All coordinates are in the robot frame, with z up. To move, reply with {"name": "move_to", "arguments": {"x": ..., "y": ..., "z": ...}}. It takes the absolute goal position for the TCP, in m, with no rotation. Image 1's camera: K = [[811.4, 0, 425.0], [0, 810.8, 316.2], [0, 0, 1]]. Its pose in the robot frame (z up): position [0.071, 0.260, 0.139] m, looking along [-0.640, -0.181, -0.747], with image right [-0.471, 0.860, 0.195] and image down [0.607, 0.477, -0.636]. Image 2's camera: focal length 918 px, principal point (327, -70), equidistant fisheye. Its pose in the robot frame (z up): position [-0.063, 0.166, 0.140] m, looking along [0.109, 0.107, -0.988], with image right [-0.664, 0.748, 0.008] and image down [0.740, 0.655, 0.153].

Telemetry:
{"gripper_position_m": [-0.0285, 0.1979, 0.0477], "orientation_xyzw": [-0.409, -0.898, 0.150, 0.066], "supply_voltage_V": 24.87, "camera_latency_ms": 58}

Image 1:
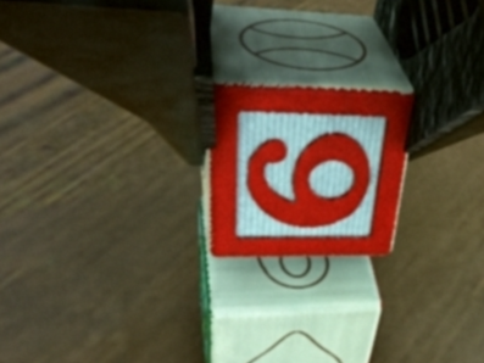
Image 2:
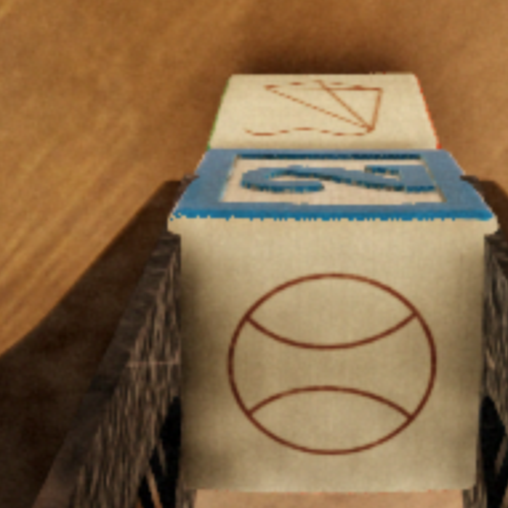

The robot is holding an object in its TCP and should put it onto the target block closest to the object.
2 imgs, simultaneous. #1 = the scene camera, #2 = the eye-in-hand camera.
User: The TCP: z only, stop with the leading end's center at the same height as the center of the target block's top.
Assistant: {"name": "move_to", "arguments": {"x": -0.0285, "y": 0.1979, "z": 0.0403}}
